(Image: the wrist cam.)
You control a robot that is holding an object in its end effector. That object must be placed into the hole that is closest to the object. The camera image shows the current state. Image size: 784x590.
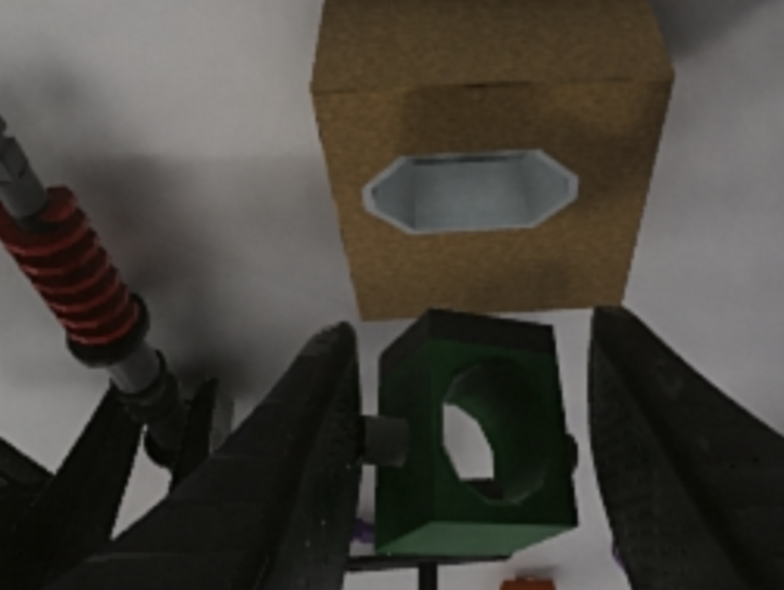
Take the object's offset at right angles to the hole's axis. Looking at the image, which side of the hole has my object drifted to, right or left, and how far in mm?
Left, 2.4 mm

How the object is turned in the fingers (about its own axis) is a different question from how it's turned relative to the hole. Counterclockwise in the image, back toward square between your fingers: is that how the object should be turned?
Yes

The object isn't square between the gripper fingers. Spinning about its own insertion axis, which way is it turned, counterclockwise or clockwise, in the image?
clockwise

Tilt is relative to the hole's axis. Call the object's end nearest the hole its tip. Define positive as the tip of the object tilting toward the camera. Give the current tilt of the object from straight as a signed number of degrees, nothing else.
5

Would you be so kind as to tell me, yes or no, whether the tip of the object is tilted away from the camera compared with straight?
No
